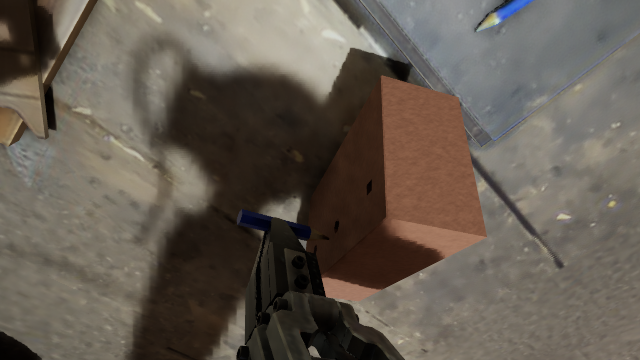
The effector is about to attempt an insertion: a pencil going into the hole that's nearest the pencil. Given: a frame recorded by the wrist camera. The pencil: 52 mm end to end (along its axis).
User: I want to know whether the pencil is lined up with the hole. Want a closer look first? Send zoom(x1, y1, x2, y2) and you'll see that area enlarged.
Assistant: zoom(270, 180, 370, 280)
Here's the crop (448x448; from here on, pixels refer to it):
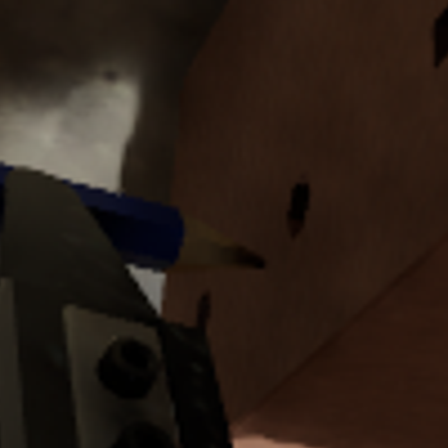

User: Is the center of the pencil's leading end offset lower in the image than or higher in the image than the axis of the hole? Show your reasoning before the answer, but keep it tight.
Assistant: Leading end at [263, 264], hole at [298, 205]
Gap along the axis ≈ 2.4 mm
Pushed straight in, it lands at [282, 267]
Its miss has a component of 64.1 px toward the bottom of the picture
Scale that way ≈ 8.13 px/mm
Offset = 64.1 / 8.13 = 7.9 mm
Answer: Lower

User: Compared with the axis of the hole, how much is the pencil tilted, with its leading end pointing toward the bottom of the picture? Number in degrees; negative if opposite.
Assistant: 4

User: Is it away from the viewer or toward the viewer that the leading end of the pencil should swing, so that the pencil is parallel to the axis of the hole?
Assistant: Toward

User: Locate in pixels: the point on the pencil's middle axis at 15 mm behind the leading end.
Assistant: [158, 238]

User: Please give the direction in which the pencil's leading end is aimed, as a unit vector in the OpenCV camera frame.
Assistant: [0.85, 0.28, 0.43]

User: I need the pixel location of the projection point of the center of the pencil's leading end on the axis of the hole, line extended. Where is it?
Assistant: [280, 201]

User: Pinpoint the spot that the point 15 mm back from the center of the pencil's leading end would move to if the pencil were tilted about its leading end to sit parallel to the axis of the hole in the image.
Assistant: [147, 243]
